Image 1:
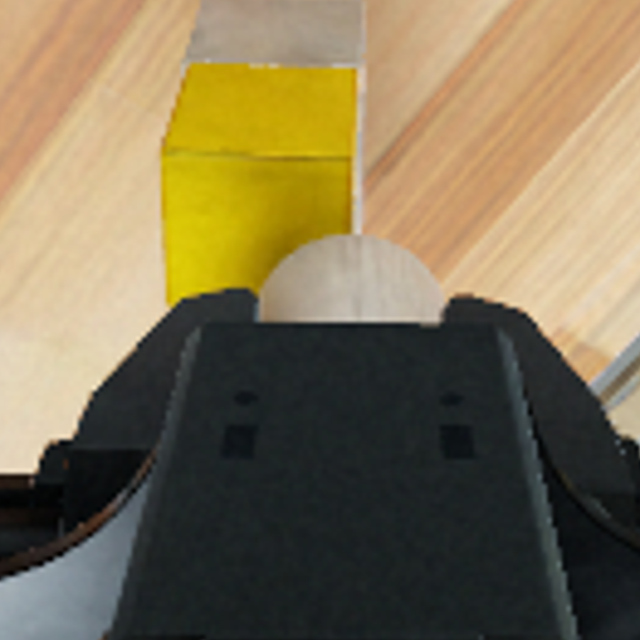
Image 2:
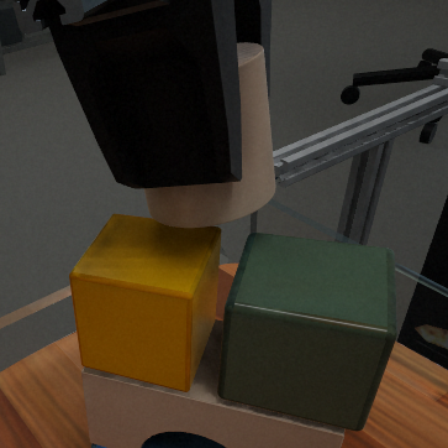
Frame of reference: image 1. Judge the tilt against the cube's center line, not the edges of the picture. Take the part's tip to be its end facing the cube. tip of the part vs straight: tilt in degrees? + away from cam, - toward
+11.0°
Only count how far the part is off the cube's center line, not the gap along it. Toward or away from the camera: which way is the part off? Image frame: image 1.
Away from the camera
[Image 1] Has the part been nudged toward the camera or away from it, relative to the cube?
Away from it
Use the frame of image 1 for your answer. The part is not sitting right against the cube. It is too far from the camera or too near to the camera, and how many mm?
Too far from the camera, by 9.5 mm.
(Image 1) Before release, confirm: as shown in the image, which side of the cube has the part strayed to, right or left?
Right
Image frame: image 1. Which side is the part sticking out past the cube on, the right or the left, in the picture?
right
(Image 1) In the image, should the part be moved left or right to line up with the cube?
Left
